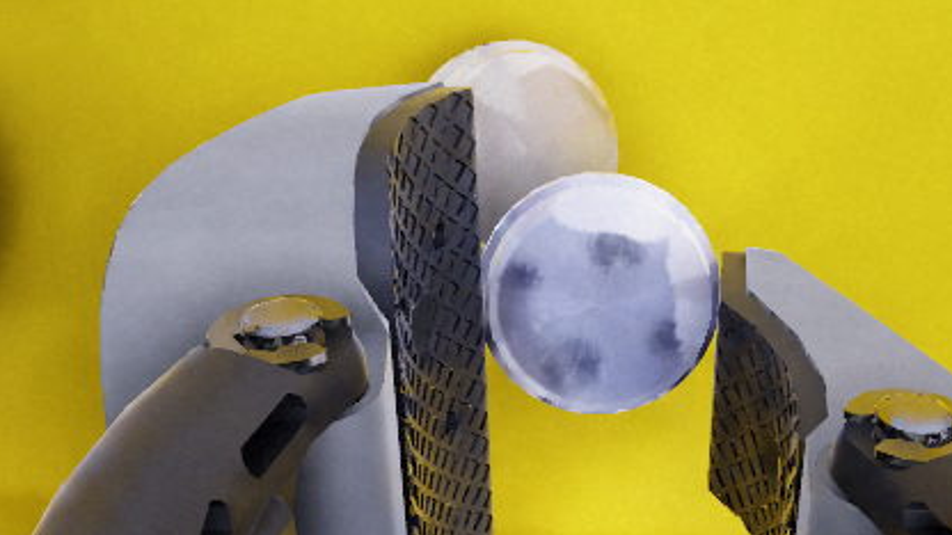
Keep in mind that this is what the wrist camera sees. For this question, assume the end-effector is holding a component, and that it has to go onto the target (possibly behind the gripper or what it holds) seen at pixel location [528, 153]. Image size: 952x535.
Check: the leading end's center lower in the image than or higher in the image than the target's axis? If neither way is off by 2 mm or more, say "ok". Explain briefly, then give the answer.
Leading end at [597, 290], target at [528, 153]
Gap along the axis ≈ 13.1 mm
Pushed straight on, it lands at [552, 275]
Its miss has a component of 114.5 px down in the image
Scale that way ≈ 8.62 px/mm
Offset = 114.5 / 8.62 = 13.3 mm
Final answer: Lower
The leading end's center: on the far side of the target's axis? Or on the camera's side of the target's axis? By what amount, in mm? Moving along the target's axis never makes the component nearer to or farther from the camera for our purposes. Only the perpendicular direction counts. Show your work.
Leading end at [597, 290], target at [528, 153]
Gap along the axis ≈ 13.1 mm
Pushed straight on, it lands at [552, 275]
Its miss has a component of 48.9 px away from the camera
Scale that way ≈ 8.0 px/mm
Offset = 48.9 / 8.0 = 6.1 mm
Final answer: 6.1 mm to the far side
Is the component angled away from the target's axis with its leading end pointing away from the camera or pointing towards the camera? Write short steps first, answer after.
Leading end at [597, 290]
10 mm back along its center line: [601, 314]
If it were straight, that would be at [638, 304]
The difference has a component of 30.5 px towards the camera
At about 8.96 px/mm, that's 30.5 / 8.96 = 3.4 mm
Its back end leans asin(3.4 / 10) = 20° that way, so its leading end points away from the camera
Final answer: Away
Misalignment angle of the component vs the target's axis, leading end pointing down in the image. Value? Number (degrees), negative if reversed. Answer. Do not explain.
-10
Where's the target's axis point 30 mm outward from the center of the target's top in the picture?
[644, 164]
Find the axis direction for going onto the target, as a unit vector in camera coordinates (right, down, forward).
[-0.40, -0.13, 0.91]
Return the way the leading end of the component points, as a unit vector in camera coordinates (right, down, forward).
[-0.02, -0.23, 0.97]
